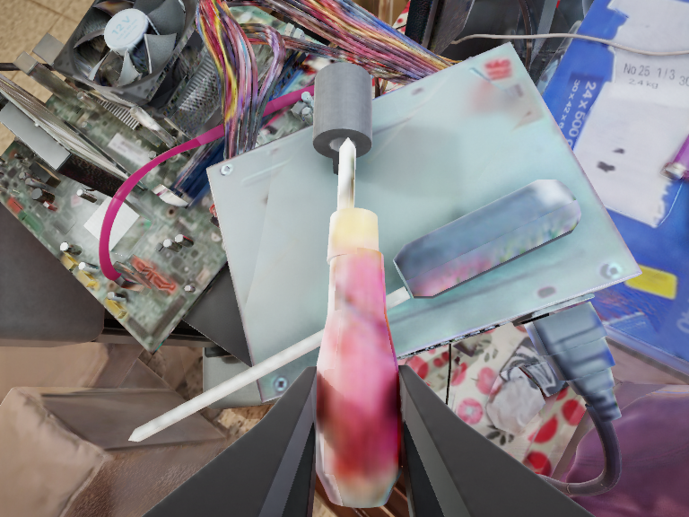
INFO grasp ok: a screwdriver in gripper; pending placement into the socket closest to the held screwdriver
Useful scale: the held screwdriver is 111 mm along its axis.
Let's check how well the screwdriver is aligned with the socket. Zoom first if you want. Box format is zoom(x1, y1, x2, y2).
zoom(270, 100, 440, 270)
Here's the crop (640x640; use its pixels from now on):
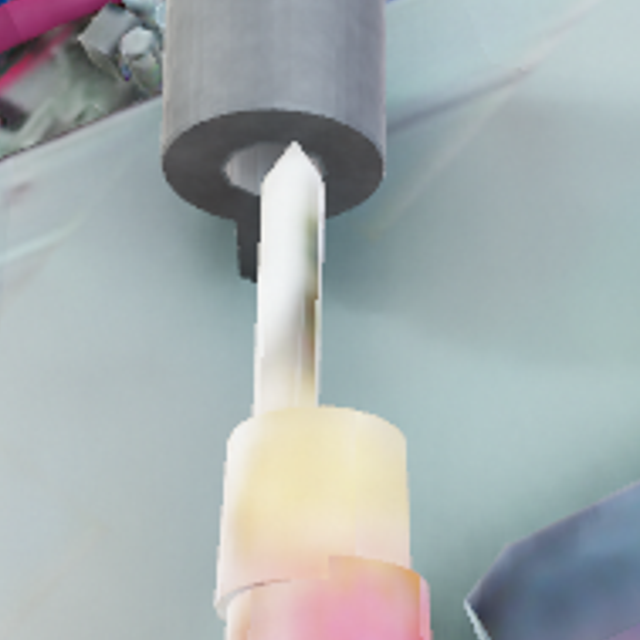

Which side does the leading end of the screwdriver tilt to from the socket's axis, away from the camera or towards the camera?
Away

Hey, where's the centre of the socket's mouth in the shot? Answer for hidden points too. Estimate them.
(273, 171)

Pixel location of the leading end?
(294, 140)

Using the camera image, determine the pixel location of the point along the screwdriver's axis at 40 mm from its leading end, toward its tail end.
(282, 541)

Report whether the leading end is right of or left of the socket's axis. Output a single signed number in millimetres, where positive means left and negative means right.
-2.0

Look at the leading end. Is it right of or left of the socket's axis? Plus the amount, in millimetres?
Right, 2.0 mm

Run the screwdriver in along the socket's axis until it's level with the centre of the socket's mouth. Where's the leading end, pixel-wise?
(295, 119)

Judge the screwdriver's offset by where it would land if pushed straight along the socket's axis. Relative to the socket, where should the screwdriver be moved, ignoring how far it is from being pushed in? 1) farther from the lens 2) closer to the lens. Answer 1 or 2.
1

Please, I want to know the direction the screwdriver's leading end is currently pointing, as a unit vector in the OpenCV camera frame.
[0.03, -0.94, 0.34]

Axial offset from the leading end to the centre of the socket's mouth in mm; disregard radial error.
2.1 mm

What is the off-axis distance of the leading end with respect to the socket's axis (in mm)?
9.4 mm
